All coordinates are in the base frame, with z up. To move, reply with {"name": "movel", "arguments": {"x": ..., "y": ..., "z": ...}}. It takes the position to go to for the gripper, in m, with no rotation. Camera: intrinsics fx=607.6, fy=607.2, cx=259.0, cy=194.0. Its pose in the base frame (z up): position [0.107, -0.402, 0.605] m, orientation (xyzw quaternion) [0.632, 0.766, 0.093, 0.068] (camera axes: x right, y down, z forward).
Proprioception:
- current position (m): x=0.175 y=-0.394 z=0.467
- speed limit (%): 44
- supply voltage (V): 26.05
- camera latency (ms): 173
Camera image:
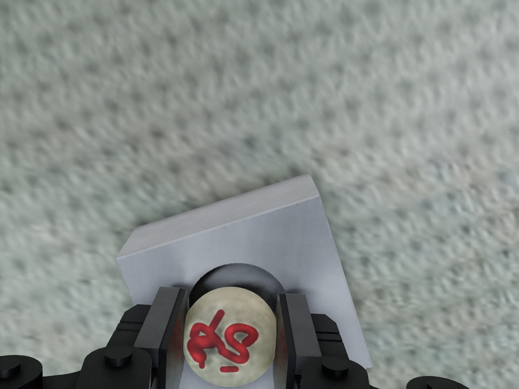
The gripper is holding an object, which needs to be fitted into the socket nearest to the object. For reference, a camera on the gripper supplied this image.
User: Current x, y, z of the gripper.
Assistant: x=0.175 y=-0.394 z=0.467
